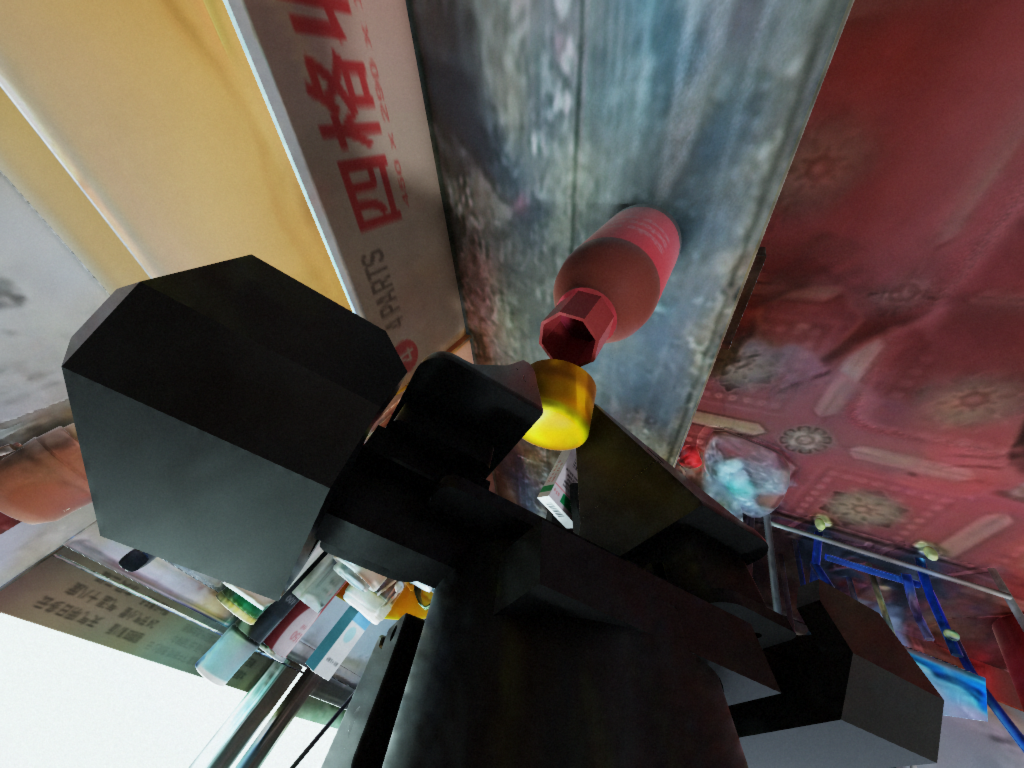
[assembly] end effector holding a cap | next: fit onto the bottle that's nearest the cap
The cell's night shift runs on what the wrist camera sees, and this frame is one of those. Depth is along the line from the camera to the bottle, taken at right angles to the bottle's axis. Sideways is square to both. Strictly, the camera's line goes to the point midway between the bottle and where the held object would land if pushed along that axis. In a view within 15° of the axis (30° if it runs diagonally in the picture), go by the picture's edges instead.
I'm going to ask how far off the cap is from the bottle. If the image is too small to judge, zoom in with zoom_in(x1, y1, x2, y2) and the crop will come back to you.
zoom_in(470, 240, 670, 440)
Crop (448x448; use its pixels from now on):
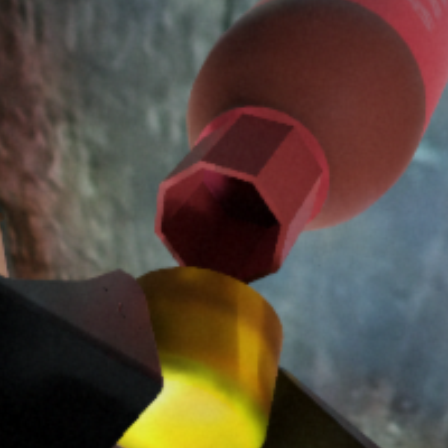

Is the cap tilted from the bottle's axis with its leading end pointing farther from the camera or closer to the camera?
closer

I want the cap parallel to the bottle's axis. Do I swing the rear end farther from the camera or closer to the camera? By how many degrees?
closer, 4°

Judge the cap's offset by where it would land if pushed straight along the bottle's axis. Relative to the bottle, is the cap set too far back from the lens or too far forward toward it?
Too far back from the lens, 16.2 mm.

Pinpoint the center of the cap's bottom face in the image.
(200, 320)

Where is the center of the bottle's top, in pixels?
(217, 228)

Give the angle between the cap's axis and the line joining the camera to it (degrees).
49°

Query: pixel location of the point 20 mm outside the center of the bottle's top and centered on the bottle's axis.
(176, 283)

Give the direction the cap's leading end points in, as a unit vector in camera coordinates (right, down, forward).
[0.29, -0.73, 0.61]

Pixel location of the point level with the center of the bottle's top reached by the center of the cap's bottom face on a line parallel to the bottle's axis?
(213, 300)

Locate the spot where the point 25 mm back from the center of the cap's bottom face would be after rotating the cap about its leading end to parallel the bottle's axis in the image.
(147, 398)
